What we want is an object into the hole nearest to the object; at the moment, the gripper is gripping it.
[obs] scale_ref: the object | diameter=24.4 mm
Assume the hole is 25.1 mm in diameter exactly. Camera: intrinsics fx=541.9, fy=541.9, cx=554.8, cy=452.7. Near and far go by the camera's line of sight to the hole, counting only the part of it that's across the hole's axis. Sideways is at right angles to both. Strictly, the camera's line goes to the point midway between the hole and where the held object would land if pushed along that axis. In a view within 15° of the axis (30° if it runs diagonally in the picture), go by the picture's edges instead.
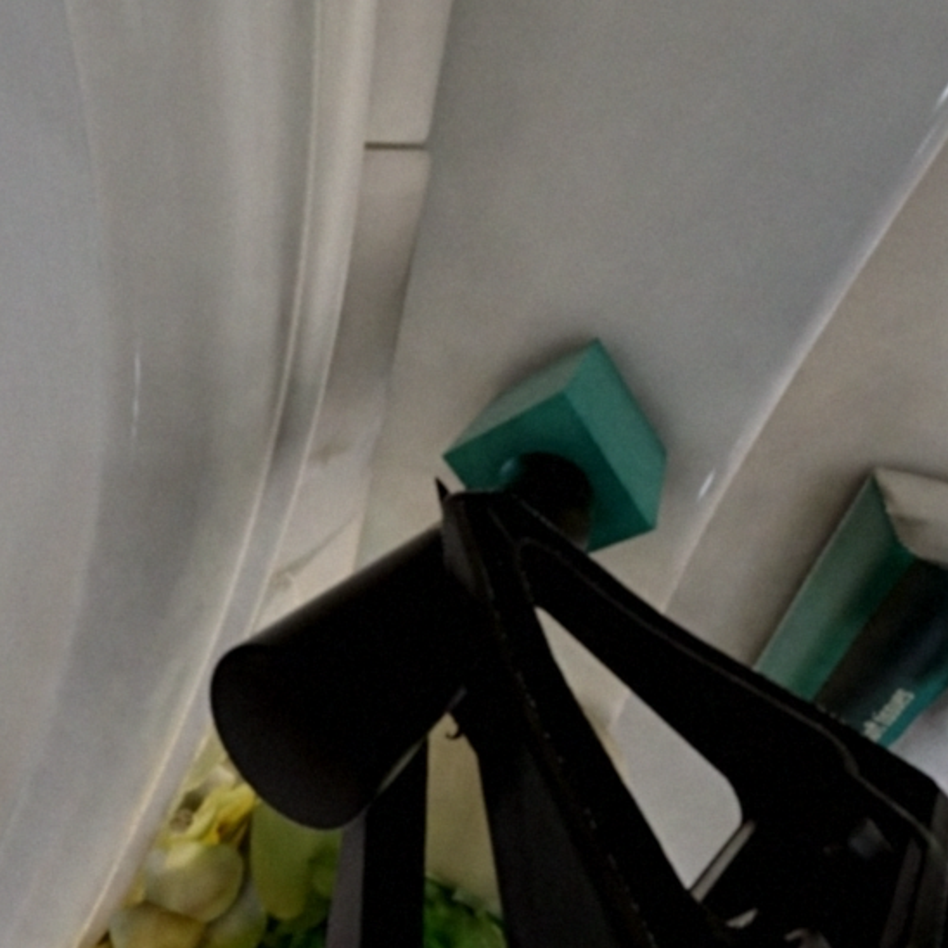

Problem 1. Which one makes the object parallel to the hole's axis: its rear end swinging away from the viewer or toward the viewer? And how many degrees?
9° away
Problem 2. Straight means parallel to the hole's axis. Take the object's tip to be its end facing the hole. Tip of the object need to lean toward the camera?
Yes
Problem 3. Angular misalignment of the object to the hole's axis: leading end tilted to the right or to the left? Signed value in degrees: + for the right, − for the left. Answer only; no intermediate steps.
13
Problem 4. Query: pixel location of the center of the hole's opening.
[544, 497]
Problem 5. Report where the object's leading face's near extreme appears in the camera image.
[565, 475]
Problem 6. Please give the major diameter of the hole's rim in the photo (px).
103
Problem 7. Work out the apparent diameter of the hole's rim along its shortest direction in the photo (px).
83
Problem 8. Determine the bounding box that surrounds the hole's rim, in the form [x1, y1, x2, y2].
[496, 451, 595, 538]
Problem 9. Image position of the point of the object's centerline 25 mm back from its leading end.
[491, 561]
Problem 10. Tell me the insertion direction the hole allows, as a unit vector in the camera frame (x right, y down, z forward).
[0.25, -0.47, 0.85]
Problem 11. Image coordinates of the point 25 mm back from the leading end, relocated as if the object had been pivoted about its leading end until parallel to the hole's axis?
[509, 589]
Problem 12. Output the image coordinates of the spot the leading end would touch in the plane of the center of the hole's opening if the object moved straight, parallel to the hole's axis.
[549, 503]
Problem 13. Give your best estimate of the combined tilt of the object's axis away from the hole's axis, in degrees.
15
